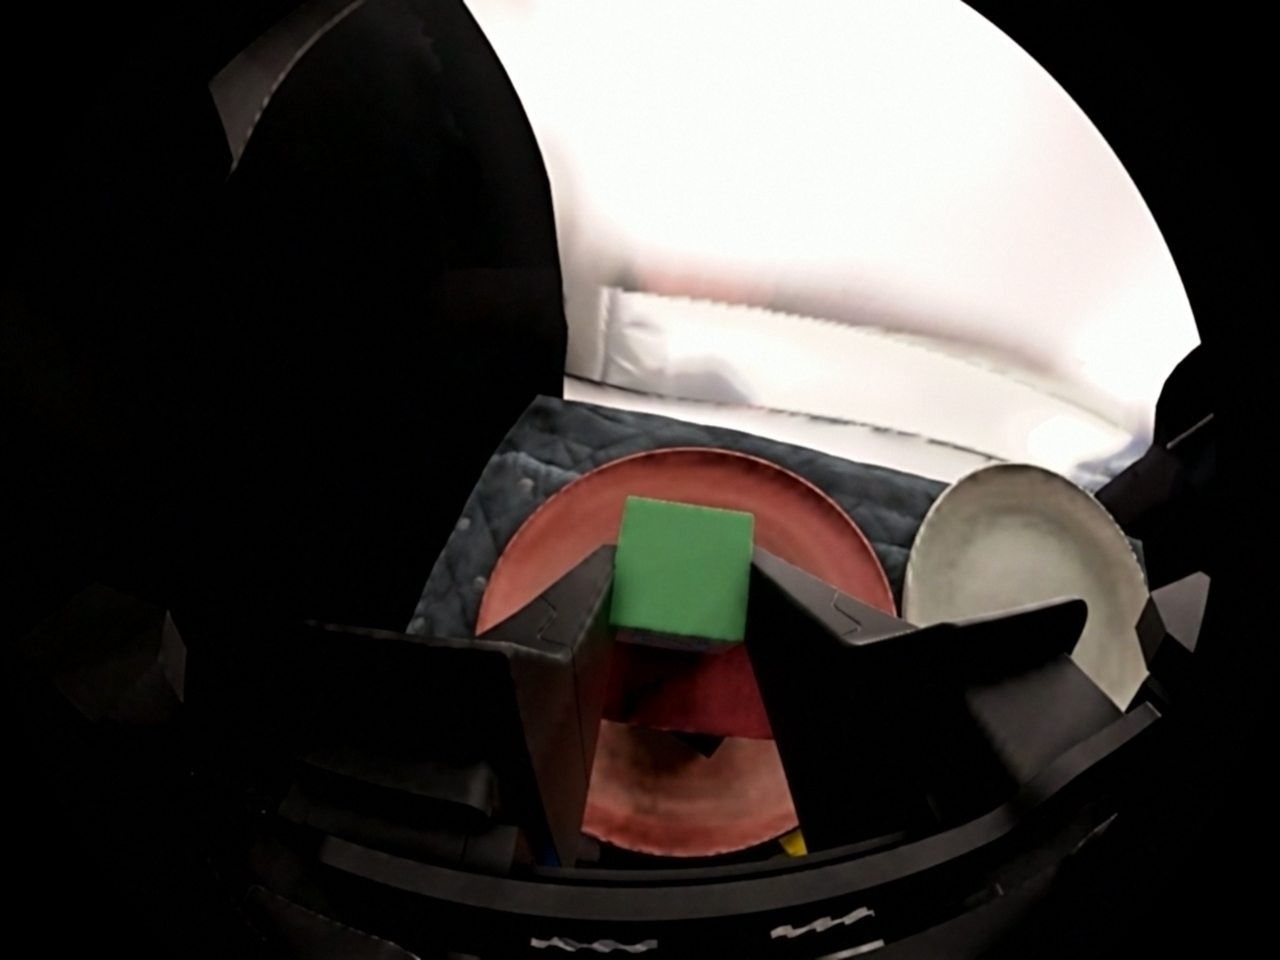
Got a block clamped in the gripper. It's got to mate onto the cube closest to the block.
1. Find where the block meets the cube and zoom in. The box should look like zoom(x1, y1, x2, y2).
zoom(360, 390, 840, 870)
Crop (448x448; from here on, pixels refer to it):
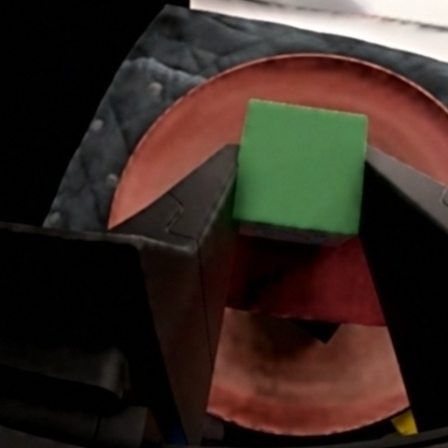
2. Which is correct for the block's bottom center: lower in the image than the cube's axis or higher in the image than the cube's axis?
Higher
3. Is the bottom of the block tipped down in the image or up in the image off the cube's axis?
Up
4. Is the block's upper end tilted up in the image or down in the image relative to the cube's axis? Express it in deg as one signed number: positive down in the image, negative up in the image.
4
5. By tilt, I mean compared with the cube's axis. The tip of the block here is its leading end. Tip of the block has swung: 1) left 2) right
1
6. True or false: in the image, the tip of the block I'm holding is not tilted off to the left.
False
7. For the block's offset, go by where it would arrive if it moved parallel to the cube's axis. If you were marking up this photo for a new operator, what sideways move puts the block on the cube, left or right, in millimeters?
Right, 5.9 mm
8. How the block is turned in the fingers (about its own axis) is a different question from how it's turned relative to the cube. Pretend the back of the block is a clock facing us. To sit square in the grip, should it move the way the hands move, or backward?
It should move backward, 9°.
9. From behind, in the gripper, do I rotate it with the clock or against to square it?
against
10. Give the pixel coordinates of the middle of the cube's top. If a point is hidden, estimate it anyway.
(314, 234)
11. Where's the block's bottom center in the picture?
(291, 192)
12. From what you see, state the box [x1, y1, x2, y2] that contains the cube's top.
[214, 147, 403, 327]
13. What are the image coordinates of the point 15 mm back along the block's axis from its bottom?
(296, 179)
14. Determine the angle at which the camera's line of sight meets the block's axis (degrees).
14
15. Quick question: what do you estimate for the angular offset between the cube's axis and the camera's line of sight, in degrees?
11
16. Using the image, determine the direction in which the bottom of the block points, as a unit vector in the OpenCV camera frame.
[-0.01, 0.46, 0.89]
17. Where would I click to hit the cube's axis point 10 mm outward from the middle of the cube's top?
(314, 228)
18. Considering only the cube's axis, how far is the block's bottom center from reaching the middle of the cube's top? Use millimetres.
Unclear when looking along the axis: probably 0 to 13 mm. A side view would help.
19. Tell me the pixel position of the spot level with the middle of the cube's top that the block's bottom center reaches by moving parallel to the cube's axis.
(292, 197)
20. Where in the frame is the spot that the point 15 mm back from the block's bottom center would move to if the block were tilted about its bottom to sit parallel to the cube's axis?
(289, 175)
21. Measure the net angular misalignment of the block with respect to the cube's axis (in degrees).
8
